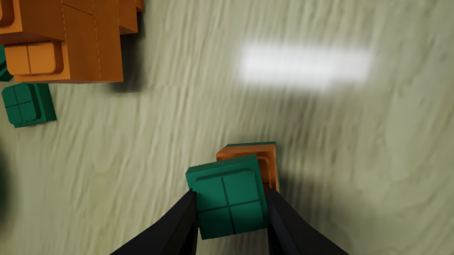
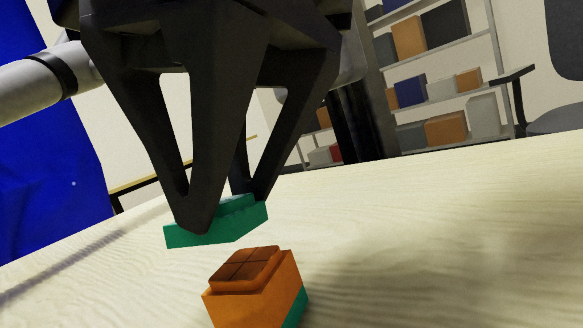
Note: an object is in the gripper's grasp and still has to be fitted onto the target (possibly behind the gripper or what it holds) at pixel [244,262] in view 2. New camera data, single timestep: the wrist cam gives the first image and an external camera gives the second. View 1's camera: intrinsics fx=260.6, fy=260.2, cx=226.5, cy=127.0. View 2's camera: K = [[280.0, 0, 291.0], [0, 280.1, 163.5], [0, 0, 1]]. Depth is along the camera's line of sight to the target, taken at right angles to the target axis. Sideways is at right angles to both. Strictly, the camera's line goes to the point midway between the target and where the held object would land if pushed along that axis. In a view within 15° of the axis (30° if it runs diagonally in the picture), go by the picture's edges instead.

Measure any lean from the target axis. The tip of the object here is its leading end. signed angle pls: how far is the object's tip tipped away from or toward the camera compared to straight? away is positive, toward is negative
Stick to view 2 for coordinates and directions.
-7°

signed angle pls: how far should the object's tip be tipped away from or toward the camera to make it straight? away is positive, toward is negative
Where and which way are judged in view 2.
+7°

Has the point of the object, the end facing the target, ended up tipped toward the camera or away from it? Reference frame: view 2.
Toward the camera

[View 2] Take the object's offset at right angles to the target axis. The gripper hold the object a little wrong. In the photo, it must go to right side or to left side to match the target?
Right side

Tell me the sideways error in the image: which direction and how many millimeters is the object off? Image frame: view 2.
Left, 4.5 mm

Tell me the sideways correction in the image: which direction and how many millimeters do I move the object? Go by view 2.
Right, 4.5 mm

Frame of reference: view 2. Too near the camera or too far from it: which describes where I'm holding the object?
Too near the camera.

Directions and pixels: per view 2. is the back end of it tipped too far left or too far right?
right

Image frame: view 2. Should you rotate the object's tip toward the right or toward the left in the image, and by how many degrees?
Toward the right, 10°
